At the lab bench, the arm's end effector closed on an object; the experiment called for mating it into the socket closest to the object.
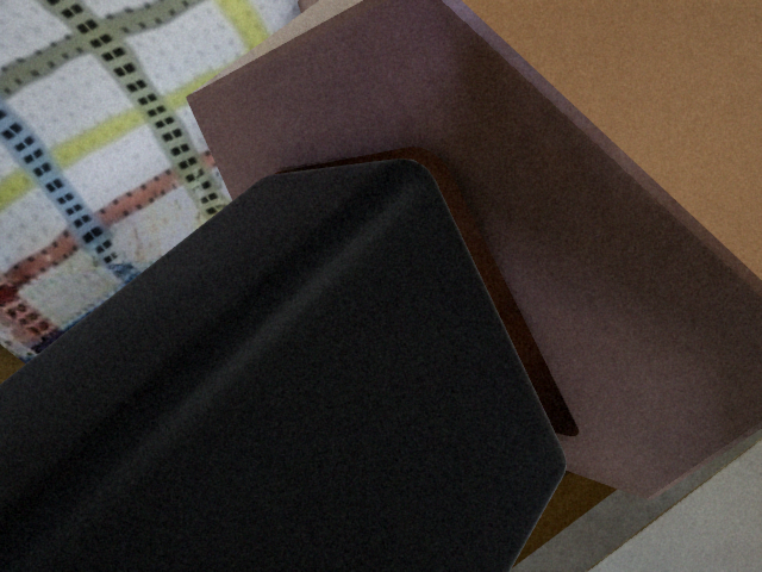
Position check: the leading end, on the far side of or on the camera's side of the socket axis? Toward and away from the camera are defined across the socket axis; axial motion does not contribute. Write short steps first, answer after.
Leading end at [425, 315], socket at [427, 310]
Gap along the axis ≈ 3.2 mm
Pushed straight in, it lands at [433, 304]
Its miss has a component of 7.8 px towards the camera
Scale that way ≈ 2.22 px/mm
Offset = 7.8 / 2.22 = 3.5 mm
Final answer: Camera's side

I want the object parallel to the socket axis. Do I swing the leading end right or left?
Left

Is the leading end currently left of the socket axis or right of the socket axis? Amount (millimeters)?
Right, 0.3 mm
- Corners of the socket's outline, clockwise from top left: [264, 174], [435, 141], [585, 441], [423, 391]
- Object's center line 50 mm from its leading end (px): [245, 527]
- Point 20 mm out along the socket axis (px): [374, 383]
